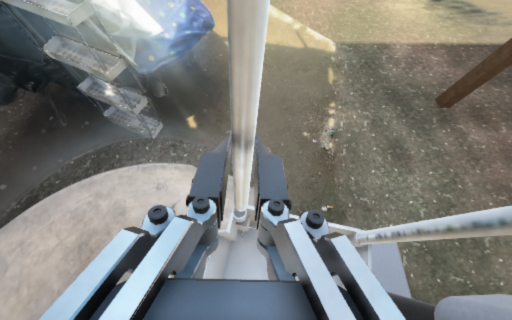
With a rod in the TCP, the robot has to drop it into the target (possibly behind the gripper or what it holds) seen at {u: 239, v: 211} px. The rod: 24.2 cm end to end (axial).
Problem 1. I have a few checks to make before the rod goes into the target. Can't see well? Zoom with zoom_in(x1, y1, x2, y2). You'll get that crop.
zoom_in(190, 140, 290, 240)
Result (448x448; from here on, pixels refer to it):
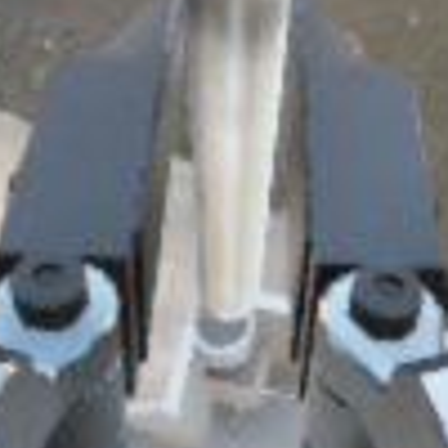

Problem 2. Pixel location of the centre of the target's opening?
[220, 320]

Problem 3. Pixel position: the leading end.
[227, 293]

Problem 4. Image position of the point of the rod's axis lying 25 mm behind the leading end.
[229, 251]

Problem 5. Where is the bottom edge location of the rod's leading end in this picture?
[227, 322]

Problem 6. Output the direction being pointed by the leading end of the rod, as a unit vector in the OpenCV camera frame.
[-0.07, 0.54, 0.84]

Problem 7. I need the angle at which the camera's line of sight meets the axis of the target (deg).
10

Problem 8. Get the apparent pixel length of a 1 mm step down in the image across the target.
3.7

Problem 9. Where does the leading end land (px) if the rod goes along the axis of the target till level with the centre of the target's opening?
[229, 319]

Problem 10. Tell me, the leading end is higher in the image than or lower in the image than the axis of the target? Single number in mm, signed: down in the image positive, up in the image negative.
0

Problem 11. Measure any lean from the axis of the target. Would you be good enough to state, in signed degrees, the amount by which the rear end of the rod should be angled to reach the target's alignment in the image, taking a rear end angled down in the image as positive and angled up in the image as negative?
+9°

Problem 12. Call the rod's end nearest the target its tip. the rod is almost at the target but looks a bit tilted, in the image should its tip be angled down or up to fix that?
its tip should be angled up.

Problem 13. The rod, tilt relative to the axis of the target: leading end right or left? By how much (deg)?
1° left
